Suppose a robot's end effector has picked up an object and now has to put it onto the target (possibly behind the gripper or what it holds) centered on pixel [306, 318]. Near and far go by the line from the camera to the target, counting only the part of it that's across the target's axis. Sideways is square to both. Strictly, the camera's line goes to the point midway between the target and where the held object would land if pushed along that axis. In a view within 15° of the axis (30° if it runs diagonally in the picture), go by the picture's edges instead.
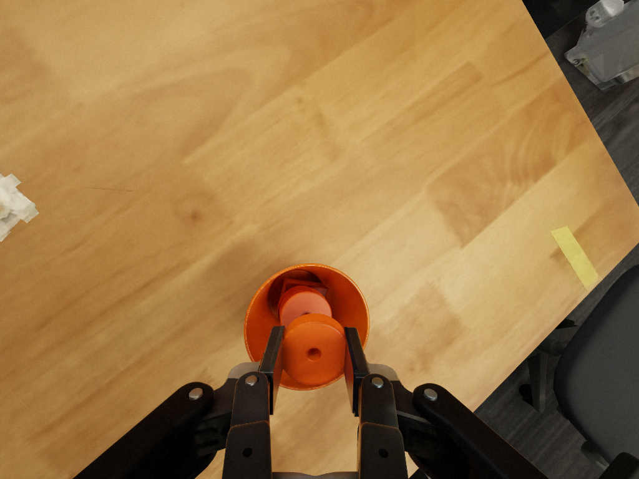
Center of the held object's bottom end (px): (314, 343)
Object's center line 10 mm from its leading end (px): (314, 354)
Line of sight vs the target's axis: 19.0 deg
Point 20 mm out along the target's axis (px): (311, 328)
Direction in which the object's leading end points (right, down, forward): [-0.02, -0.18, 0.98]
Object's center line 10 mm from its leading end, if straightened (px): (317, 351)

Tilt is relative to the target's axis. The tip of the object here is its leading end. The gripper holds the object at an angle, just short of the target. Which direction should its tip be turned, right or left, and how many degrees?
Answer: Left, 12.5 degrees

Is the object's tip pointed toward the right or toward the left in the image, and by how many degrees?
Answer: Toward the right, 12.5°

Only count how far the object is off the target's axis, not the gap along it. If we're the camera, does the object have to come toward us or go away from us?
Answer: toward us

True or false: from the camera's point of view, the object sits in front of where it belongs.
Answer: False

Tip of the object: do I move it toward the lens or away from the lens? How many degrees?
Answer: Away from the lens, 5.9°

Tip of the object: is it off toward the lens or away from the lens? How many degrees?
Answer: Toward the lens, 5.9°
